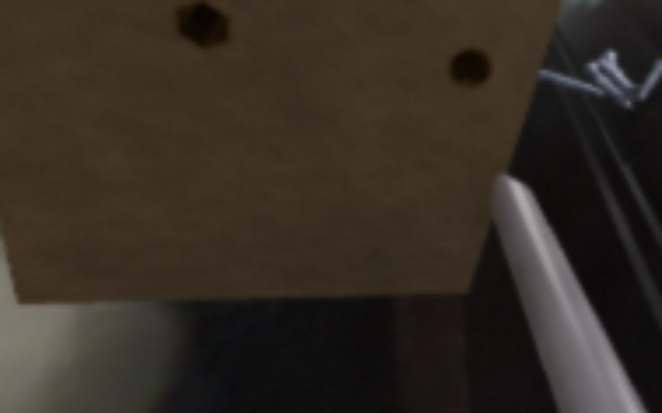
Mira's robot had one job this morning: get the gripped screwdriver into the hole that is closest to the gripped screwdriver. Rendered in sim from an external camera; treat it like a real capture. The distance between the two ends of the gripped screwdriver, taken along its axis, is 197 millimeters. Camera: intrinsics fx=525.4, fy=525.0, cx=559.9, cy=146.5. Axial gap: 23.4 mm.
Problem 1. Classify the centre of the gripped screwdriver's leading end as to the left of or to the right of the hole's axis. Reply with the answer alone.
left
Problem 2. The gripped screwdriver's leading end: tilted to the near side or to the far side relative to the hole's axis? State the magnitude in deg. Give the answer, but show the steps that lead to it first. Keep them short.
Leading end at (502, 180)
30 mm back along its center line: (570, 344)
If it were straight, that would be at (585, 397)
The difference has a component of 45.5 px to the near side
At about 6.67 px/mm, that's 45.5 / 6.67 = 6.8 mm
Its rear end leans asin(6.8 / 30) = 13° that way, so its leading end points to the far side
So: far side, 13 degrees
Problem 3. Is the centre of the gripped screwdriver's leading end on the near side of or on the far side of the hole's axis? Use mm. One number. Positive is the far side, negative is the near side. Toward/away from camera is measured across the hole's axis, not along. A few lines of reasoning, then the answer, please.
Leading end at (502, 180), hole at (470, 68)
Gap along the axis ≈ 23.4 mm
Pushed straight in, it lands at (468, 94)
Its miss has a component of 23.0 px to the far side
Scale that way ≈ 5.61 px/mm
Offset = 23.0 / 5.61 = 4.1 mm
So: 4.1
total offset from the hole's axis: 4.4 mm
